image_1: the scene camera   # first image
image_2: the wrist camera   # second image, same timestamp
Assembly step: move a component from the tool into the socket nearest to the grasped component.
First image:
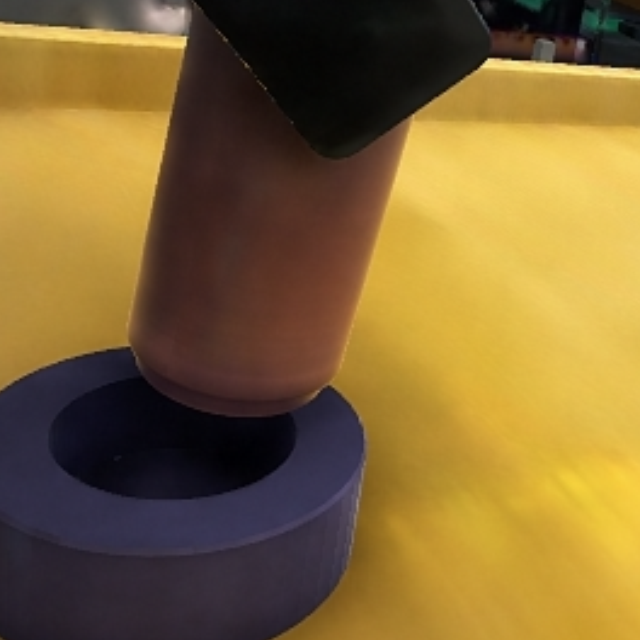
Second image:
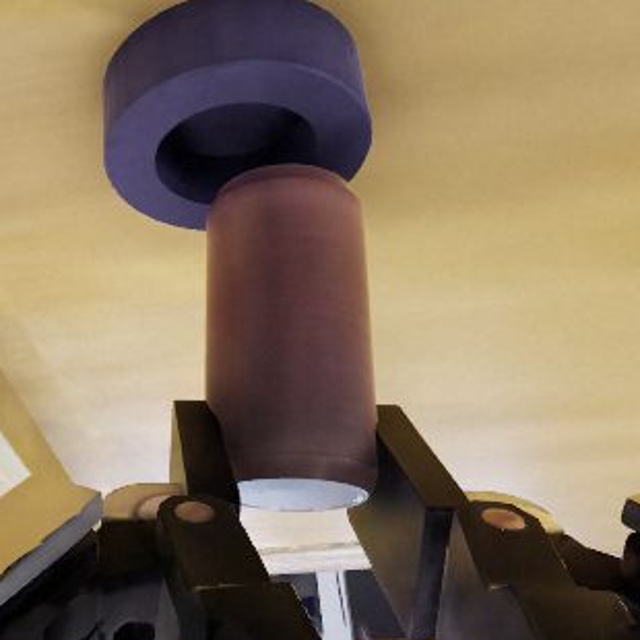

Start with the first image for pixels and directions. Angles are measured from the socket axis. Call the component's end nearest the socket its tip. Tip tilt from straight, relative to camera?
3° away from the camera.

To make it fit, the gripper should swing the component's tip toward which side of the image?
Right

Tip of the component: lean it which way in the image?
Right

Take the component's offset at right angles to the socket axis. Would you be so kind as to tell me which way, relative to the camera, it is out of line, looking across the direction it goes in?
Away from the camera

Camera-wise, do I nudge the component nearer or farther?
nearer
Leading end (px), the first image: [232, 365]
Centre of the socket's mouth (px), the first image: [178, 430]
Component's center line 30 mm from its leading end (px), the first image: [283, 163]
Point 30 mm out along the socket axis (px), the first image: [198, 208]
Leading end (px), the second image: [283, 199]
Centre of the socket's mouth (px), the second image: [235, 157]
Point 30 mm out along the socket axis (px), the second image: [251, 305]
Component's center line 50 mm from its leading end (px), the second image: [290, 470]
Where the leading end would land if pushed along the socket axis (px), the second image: [280, 180]
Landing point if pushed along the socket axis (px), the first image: [229, 392]

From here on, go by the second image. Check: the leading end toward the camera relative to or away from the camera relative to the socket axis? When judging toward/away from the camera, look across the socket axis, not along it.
Away

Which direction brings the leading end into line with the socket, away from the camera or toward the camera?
Toward

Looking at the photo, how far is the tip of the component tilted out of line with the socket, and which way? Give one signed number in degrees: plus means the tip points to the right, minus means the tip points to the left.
5°

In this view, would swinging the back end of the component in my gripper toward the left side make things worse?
Yes
